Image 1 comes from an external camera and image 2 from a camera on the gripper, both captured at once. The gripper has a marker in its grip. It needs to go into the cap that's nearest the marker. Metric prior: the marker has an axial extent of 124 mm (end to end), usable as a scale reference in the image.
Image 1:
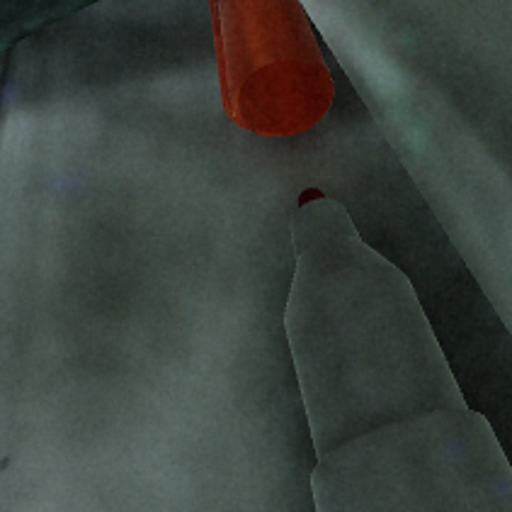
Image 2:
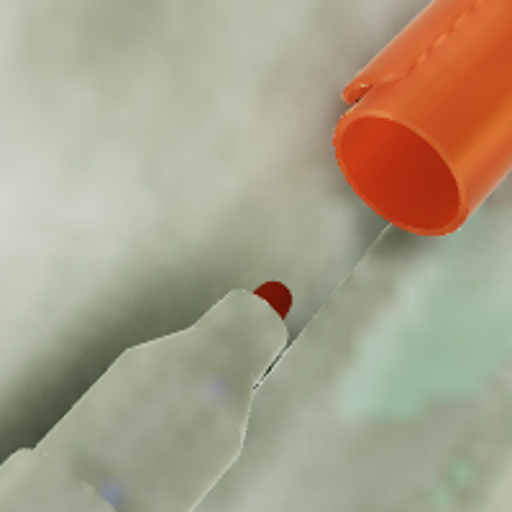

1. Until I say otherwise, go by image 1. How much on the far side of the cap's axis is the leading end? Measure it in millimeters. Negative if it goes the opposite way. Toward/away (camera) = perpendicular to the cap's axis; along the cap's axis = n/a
0.4

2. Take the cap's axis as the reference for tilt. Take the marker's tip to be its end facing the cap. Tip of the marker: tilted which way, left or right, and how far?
3° to the left

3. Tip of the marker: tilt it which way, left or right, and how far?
3° to the right
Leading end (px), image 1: (308, 192)
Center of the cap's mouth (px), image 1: (283, 98)
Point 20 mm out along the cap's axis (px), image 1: (309, 198)
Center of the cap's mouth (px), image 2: (398, 173)
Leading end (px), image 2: (283, 288)
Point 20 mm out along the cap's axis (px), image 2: (279, 297)
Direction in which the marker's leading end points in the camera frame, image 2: [0.66, -0.61, 0.44]
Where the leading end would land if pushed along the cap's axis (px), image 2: (395, 173)
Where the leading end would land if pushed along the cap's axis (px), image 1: (284, 100)

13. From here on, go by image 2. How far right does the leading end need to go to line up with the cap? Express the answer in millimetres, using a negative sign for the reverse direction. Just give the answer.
0.3

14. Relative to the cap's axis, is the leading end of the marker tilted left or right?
Left

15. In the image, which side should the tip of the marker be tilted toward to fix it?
Right
